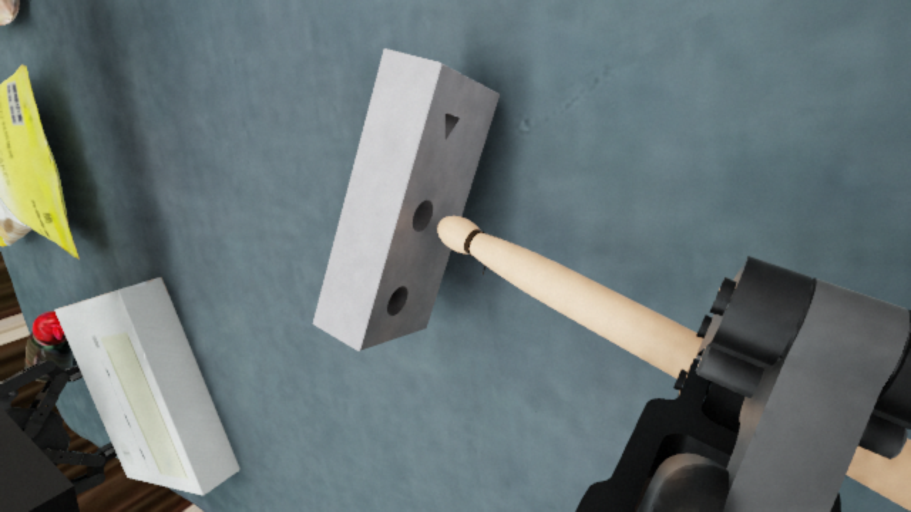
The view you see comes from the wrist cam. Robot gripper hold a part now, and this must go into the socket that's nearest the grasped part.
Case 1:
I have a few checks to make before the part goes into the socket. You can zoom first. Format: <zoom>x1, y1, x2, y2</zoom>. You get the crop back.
<zoom>370, 140, 540, 310</zoom>
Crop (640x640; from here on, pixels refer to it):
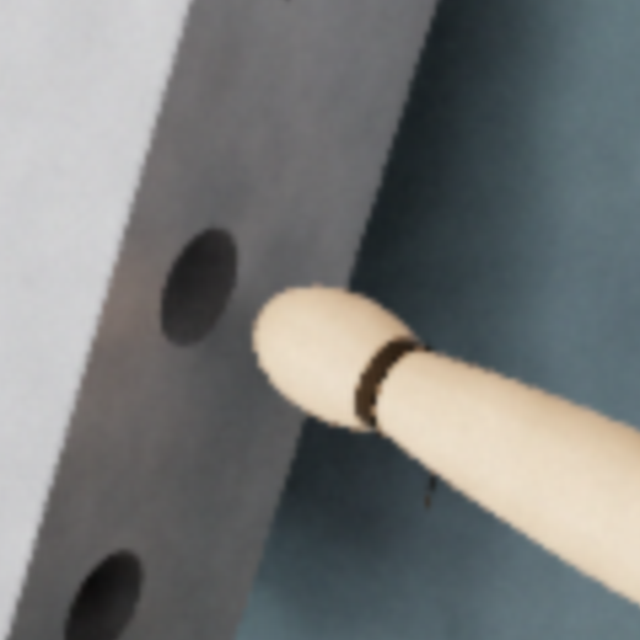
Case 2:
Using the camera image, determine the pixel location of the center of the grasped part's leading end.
(268, 318)
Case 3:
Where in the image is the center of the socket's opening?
(199, 287)
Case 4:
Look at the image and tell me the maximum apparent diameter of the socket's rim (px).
127
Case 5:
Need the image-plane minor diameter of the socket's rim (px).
65
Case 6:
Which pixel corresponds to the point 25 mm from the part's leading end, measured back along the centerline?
(427, 403)
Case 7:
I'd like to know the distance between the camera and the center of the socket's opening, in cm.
23.6 cm
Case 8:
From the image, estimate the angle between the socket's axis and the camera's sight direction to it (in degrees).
59.5
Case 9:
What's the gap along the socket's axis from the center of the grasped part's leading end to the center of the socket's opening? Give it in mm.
11.7 mm
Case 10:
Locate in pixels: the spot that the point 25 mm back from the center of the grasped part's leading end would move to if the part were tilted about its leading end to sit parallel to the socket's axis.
(452, 394)
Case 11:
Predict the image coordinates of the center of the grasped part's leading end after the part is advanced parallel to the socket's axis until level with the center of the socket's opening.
(187, 285)
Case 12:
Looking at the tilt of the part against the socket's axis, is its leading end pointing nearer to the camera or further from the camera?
further
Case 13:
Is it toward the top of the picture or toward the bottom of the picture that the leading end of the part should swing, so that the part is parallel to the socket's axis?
down
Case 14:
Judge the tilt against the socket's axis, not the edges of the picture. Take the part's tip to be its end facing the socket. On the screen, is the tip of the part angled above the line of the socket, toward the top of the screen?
Yes
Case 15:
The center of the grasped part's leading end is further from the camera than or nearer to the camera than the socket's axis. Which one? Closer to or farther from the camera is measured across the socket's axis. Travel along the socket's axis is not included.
nearer
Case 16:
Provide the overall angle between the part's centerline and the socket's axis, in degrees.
11.0
